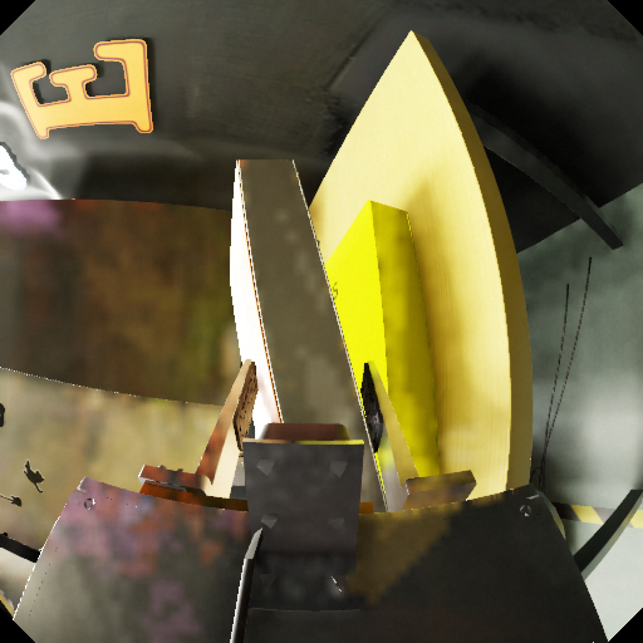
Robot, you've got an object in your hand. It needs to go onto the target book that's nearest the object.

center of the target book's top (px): [335, 363]
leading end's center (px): [302, 357]
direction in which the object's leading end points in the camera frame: [0.93, -0.12, 0.34]
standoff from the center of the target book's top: 38.2 mm
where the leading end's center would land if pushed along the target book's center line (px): [348, 361]
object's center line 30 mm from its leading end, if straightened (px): [263, 353]
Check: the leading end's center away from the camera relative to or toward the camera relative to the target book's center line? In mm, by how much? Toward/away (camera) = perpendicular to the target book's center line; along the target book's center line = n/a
Hard to tell from this view: somewhere between 40.0 mm toward and 26.0 mm toward. I'd look again from closer, or from another side.
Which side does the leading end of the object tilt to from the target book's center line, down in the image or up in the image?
up
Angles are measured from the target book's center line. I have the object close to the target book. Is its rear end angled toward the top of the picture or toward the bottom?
Bottom
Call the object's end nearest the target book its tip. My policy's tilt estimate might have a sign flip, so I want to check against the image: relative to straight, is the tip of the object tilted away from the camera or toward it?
The tip is tilted away from the camera.
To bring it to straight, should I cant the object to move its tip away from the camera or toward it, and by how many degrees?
Tip toward the camera, 2°
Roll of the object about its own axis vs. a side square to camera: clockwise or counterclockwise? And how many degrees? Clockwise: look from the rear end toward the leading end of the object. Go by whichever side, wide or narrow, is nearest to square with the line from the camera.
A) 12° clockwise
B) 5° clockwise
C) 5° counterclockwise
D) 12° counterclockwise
D
